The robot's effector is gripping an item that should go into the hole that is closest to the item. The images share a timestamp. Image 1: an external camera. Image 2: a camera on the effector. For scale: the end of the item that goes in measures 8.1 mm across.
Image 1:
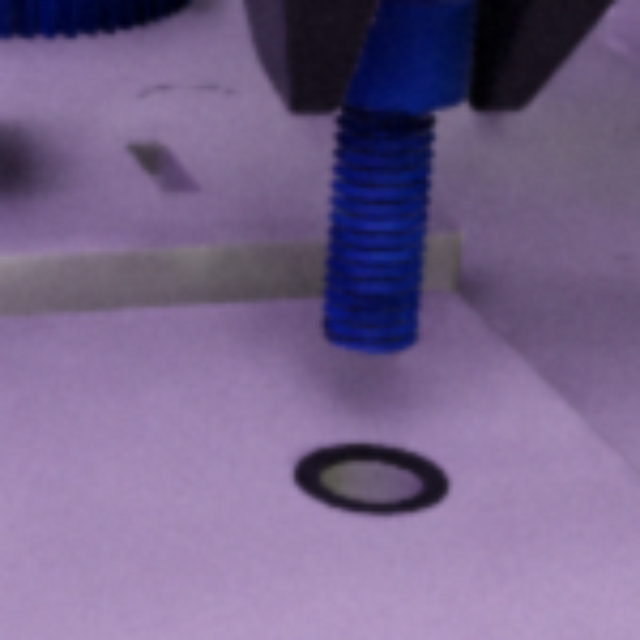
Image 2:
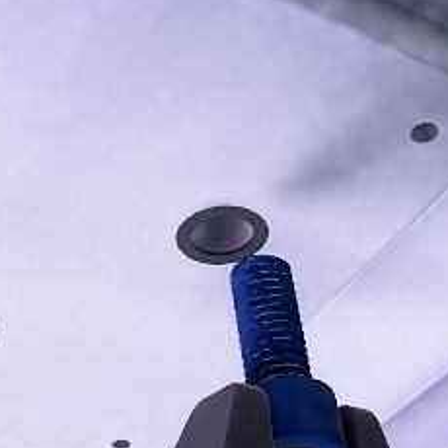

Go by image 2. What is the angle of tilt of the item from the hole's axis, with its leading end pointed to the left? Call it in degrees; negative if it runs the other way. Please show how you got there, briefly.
Leading end at (259, 271)
20 mm back along its center line: (282, 401)
If it were straight, that would be at (277, 404)
The difference has a component of 5.2 px to the right
At about 8.36 px/mm, that's 5.2 / 8.36 = 0.6 mm
Its tail end leans asin(0.6 / 20) = 2° that way, so its leading end points to the left
=> 2
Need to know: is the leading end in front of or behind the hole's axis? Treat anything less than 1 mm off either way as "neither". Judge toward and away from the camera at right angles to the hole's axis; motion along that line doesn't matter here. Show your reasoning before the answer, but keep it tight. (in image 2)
Image 2: leading end at (259, 271), hole at (222, 236)
Image 1: leading end at (369, 335), hole at (371, 478)
Let g be the gap along the axis, d the offset away from image 2's camera, and s the offset to the right in image 2
s ≈ 4.5 mm
In image 2 it looks 5.1 mm out along the axis: 0.78 g + 0.63 d - 0.01 s = 5.1
In image 1 it looks 11.8 mm out along the axis: 0.9 g - 0.24 d + 0.37 s = 11.8
Solving: g = 10.1 mm, d = -4.3 mm
=> in front
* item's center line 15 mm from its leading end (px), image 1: (382, 158)
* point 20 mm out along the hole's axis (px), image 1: (392, 249)
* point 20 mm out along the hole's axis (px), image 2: (235, 356)
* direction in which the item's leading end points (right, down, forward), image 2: [-0.13, -0.79, 0.60]
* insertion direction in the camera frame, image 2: [-0.11, -0.81, 0.58]
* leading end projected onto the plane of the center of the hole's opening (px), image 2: (252, 212)
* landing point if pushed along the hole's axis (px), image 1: (359, 445)
